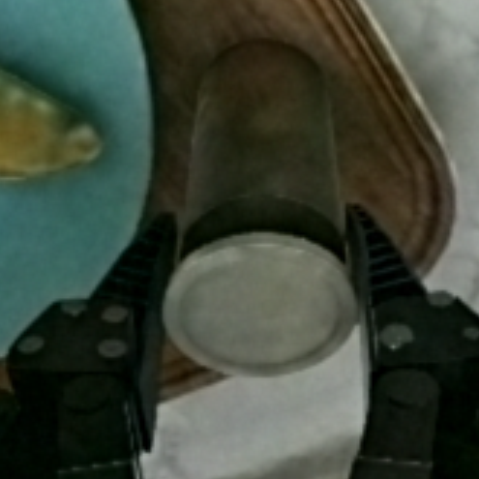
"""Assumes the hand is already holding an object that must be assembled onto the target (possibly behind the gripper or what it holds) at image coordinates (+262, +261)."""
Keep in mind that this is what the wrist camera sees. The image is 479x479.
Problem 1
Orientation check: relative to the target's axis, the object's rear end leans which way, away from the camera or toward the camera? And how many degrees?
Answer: away, 2°
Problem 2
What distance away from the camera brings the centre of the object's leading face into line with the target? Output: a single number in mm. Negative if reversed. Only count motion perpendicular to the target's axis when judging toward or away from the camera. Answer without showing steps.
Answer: -1
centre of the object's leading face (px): [260, 302]
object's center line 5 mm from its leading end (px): [260, 318]
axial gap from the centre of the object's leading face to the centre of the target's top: 13 mm
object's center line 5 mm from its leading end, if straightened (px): [260, 318]
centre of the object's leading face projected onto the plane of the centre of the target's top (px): [260, 262]
